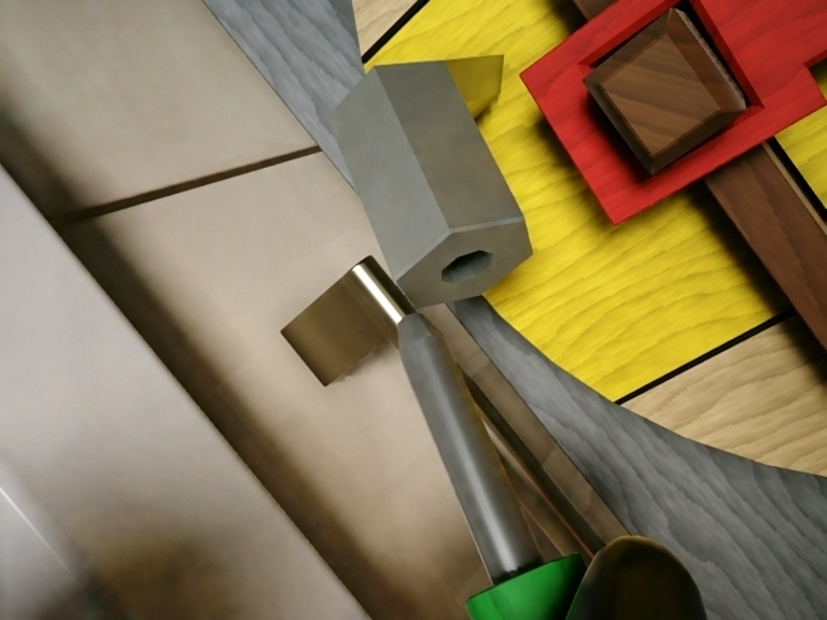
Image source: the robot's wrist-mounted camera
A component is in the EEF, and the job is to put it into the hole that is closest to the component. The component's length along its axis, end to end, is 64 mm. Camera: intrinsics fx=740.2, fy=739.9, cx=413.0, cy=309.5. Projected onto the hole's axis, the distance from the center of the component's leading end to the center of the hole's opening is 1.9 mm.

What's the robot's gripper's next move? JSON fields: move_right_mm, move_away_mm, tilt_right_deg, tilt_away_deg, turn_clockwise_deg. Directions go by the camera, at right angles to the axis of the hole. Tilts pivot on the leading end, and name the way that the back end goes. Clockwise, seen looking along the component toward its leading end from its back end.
{"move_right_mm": 10.6, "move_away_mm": -4.2, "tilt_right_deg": -1, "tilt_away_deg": 0, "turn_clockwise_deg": 0}
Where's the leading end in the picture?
[409, 319]
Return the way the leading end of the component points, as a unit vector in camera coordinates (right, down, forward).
[-0.36, -0.84, 0.41]
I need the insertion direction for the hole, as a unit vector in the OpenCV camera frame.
[-0.35, -0.84, 0.41]
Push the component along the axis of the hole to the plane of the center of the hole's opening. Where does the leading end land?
[404, 307]
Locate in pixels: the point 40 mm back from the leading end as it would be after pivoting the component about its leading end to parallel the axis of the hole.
[520, 591]
